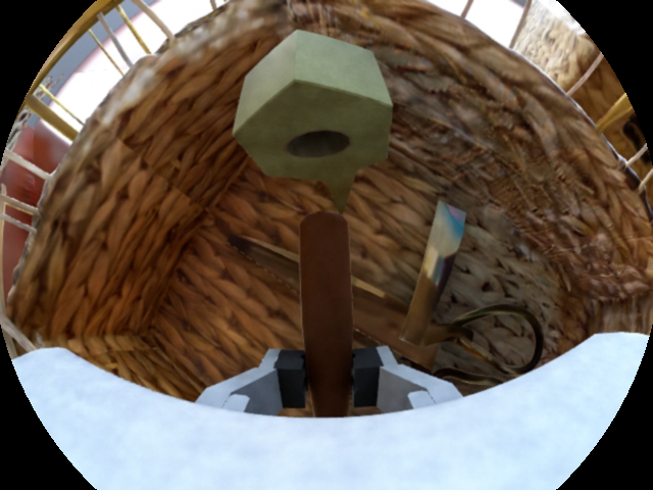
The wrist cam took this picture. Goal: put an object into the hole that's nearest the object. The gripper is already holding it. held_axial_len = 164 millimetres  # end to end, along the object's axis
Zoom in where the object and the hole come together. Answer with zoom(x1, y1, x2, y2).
zoom(90, 50, 490, 450)
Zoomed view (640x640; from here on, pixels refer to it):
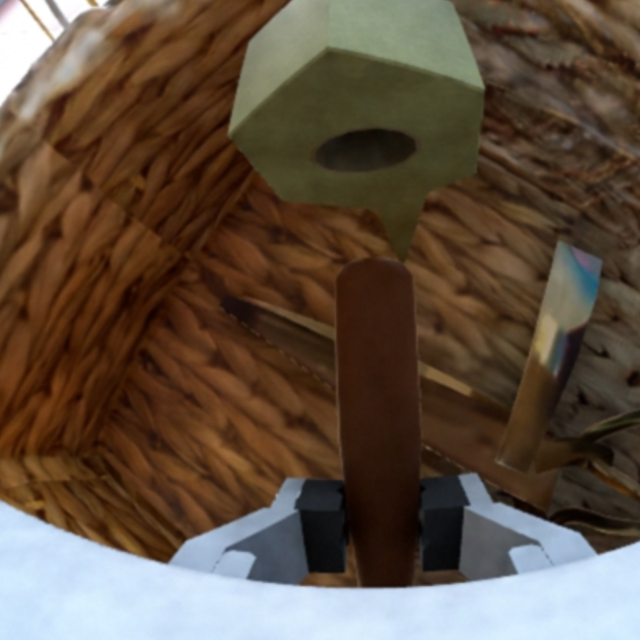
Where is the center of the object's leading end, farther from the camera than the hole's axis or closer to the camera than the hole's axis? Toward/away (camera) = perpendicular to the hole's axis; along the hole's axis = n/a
Farther
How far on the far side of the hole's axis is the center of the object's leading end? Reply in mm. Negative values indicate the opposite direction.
4
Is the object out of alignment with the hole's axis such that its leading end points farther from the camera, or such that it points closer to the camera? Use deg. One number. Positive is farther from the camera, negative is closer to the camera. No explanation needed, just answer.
-15.2
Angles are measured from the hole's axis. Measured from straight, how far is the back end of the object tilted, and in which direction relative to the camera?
15.2°, away from the camera
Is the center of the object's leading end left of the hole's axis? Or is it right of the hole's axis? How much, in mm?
0 mm
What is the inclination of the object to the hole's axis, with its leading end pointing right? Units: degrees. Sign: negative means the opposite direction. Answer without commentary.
1.7
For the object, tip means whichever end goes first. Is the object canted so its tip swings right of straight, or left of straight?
Right
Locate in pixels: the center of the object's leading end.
[372, 260]
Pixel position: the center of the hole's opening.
[364, 152]
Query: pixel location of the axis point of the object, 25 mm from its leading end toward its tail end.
[376, 379]
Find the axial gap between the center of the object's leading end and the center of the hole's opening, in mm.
25
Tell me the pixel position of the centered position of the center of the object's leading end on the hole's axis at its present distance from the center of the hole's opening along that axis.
[370, 252]
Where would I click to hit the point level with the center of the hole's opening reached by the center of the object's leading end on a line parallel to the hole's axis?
[366, 162]
